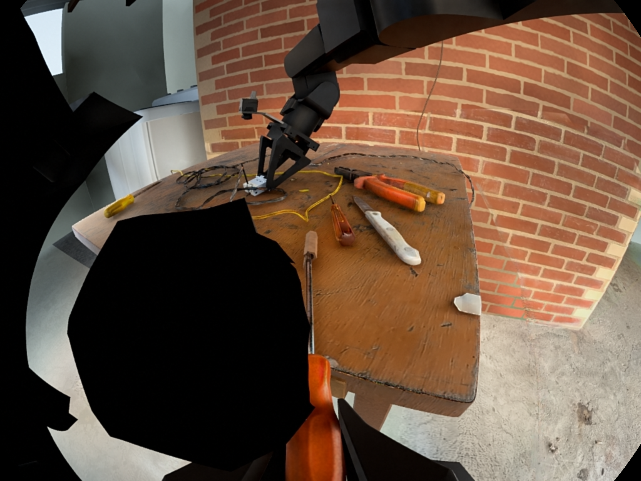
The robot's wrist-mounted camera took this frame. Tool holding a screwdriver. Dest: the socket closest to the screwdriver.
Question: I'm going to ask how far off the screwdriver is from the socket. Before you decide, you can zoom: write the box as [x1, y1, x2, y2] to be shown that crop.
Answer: [270, 210, 370, 310]
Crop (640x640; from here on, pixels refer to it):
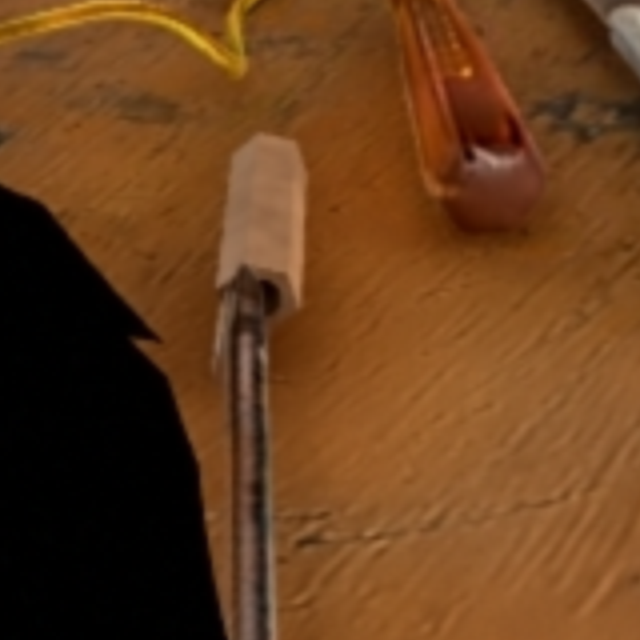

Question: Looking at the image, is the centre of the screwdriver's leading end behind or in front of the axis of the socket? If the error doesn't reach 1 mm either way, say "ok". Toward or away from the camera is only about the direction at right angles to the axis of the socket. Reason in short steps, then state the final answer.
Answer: Leading end at (243, 265), socket at (258, 298)
Gap along the axis ≈ 3.3 mm
Pushed straight in, it lands at (244, 252)
Its miss has a component of 44.8 px toward the viewer
Scale that way ≈ 6.13 px/mm
Offset = 44.8 / 6.13 = 7.3 mm
So: In front

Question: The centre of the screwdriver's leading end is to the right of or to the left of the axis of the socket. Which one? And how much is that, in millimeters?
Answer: 2.4 mm left

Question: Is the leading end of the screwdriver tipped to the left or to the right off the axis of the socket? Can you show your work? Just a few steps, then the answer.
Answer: Leading end at (243, 265)
50 mm back along its center line: (248, 525)
If it were straight, that would be at (218, 518)
The difference has a component of 30.7 px to the right
At about 9.22 px/mm, that's 30.7 / 9.22 = 3.3 mm
Its tail end leans asin(3.3 / 50) = 4° that way, so its leading end points to the left
So: Left

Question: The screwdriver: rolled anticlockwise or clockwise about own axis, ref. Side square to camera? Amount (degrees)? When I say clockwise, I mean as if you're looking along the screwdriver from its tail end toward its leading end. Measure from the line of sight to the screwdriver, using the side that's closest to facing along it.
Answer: Can't tell exactly from this view: somewhere between 47° clockwise and 18° clockwise. A closer look or another angle would help.

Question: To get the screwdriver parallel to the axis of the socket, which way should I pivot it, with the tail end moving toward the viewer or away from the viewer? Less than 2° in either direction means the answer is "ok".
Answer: ok
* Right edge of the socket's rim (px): (282, 300)
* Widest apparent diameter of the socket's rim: 48 px
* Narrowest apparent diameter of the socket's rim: 39 px
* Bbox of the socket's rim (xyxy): [234, 278, 282, 317]
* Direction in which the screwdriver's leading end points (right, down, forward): [-0.05, -0.53, 0.84]
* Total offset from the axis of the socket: 7.7 mm
